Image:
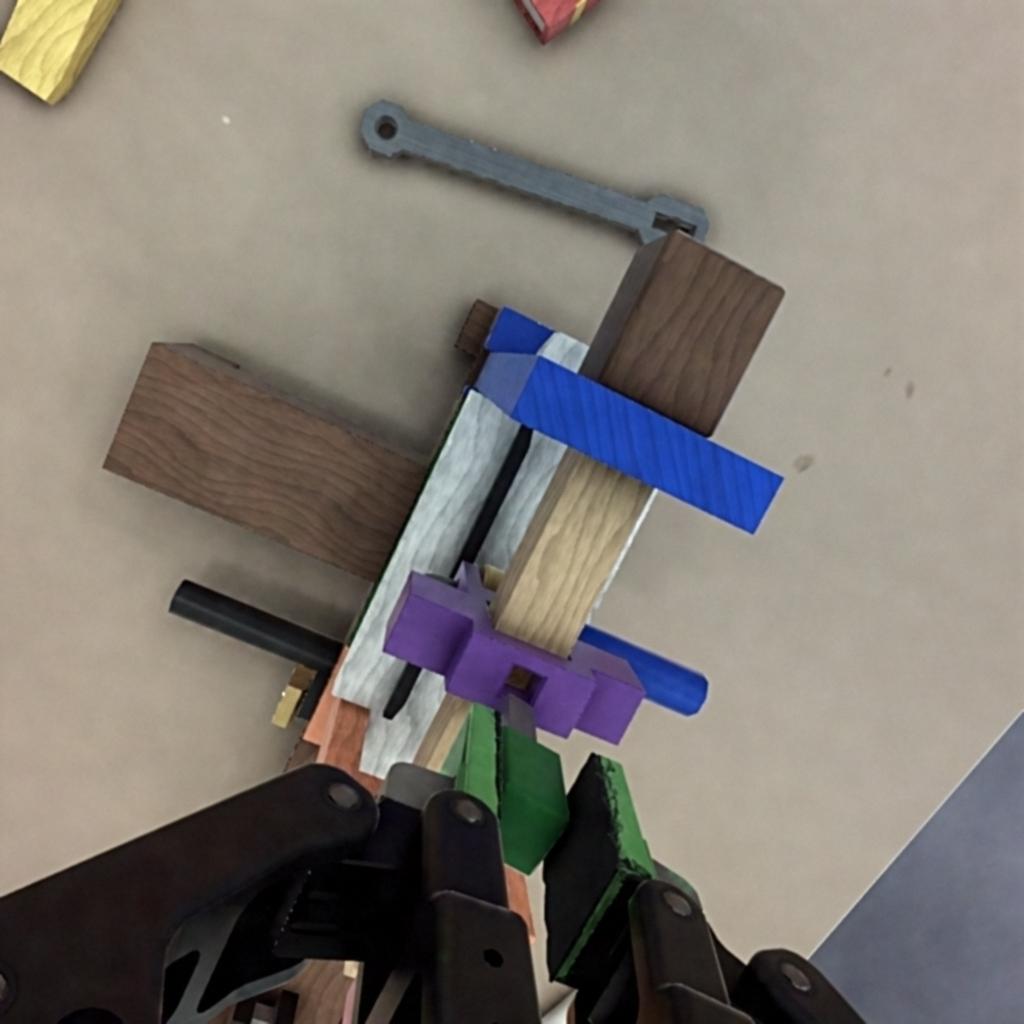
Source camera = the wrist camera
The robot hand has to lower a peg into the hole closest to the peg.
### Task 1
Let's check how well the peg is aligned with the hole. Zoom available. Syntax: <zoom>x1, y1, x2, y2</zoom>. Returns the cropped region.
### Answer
<zoom>440, 630, 580, 770</zoom>
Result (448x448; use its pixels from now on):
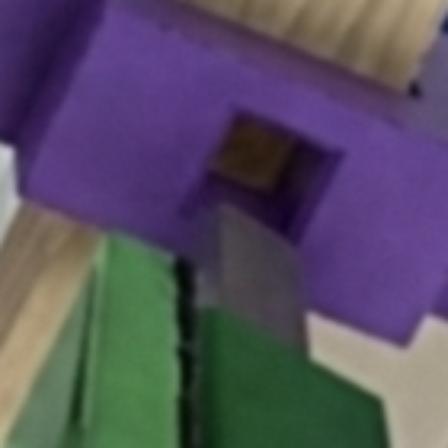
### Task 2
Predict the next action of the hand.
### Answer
Tilt the peg's tail end 5° right, pivoting on its leading end. Roll it 7° counterclockwise, as seen from its tail end. Shift the peg 3.5 mm right and 2.7 mm closer to the camera. Then push it straight in.
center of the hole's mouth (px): (261, 182)
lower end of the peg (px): (232, 240)
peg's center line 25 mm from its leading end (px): (238, 408)
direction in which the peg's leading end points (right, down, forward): [-0.02, -0.22, 0.97]
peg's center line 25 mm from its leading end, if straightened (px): (269, 401)
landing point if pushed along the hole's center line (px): (227, 222)
